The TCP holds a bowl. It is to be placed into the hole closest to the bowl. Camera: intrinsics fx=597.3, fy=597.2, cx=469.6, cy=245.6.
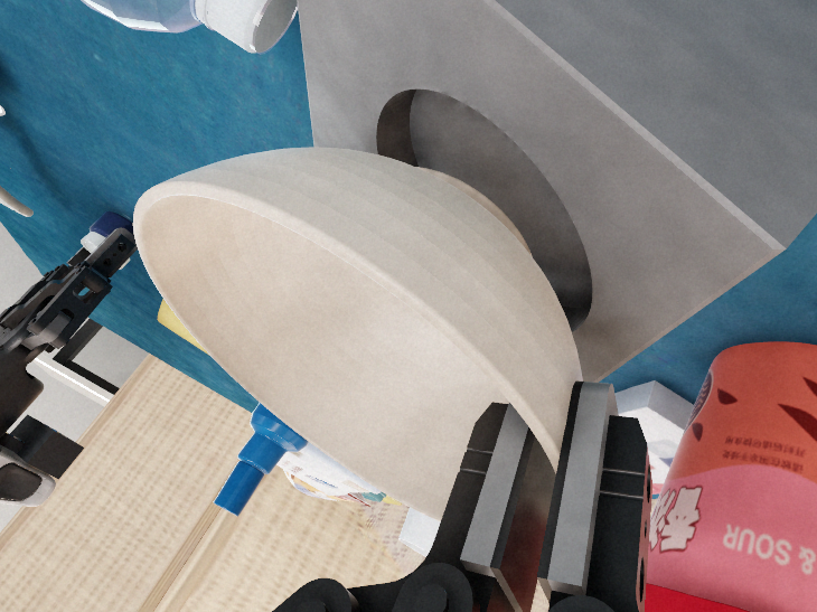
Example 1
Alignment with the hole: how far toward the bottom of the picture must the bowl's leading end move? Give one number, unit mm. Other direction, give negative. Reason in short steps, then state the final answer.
Leading end at (446, 245), hole at (471, 221)
Gap along the axis ≈ 10.5 mm
Pushed straight in, it lands at (472, 224)
Its miss has a component of 3.5 px toward the bottom of the picture
Scale that way ≈ 3.42 px/mm
Offset = 3.5 / 3.42 = 1.0 mm
Answer: -1.0

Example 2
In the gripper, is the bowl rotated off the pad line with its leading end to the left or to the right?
right

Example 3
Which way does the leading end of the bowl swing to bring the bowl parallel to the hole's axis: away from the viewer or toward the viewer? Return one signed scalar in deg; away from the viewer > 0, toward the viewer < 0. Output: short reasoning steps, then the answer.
If it were straight, the bowl would be seen about 67° from end-on
It's seen about 56° from end-on
Its rear end leans 67 - 56 = 11° toward the viewer, so its leading end points away from the viewer
Answer: -11

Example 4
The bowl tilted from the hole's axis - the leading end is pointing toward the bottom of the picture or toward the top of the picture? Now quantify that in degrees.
up, 11 deg

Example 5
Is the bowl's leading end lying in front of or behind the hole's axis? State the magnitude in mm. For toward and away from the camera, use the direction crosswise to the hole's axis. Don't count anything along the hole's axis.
behind, 0.9 mm

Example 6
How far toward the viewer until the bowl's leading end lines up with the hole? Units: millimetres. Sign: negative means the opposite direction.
0.9

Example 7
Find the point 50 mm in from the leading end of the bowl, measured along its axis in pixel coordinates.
(337, 381)

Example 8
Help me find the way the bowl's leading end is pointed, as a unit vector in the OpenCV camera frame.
[0.50, -0.65, 0.58]
